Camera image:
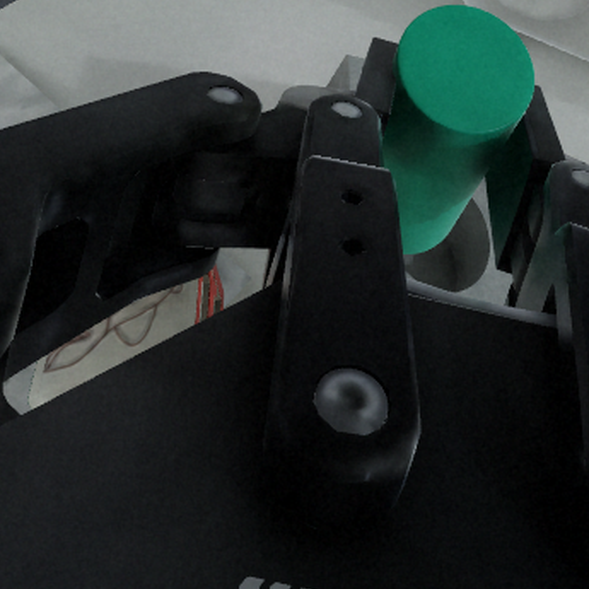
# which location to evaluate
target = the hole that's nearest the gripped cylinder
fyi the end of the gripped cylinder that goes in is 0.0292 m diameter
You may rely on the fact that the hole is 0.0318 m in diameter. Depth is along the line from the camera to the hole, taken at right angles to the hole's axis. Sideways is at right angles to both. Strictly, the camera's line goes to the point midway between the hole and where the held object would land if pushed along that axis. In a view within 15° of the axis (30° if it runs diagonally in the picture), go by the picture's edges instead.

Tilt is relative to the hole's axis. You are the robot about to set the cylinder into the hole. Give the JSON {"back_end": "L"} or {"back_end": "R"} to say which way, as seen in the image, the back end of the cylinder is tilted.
{"back_end": "L"}
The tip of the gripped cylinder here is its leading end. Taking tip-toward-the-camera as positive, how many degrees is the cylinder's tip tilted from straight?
-15.8 degrees
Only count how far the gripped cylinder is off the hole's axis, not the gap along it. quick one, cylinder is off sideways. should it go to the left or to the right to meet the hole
to the right
